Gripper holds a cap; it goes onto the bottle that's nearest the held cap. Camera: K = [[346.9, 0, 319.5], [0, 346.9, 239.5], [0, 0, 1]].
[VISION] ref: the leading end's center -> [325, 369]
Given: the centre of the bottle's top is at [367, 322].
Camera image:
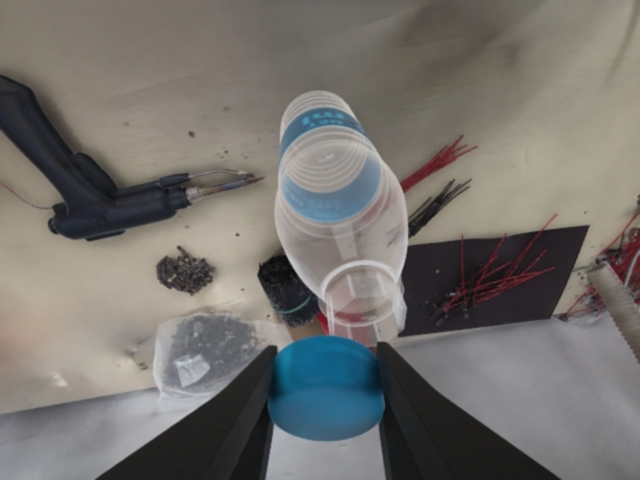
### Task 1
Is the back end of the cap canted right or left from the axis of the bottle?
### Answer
Left
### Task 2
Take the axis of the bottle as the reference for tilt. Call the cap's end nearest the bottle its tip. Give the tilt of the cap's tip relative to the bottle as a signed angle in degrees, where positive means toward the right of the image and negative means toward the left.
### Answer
+5.3°
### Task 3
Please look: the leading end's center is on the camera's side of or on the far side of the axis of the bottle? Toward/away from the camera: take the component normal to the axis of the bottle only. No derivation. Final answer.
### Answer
Far side
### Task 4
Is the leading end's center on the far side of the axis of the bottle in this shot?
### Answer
Yes
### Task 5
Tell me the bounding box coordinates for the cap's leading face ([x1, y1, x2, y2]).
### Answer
[272, 334, 379, 399]
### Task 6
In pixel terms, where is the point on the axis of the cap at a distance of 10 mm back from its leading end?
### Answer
[326, 400]
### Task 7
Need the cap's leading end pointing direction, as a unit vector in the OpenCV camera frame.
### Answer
[0.01, -0.58, 0.82]
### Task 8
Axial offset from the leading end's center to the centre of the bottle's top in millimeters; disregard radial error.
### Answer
12.7 mm
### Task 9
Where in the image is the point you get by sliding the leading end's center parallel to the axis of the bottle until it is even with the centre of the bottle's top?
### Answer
[322, 337]
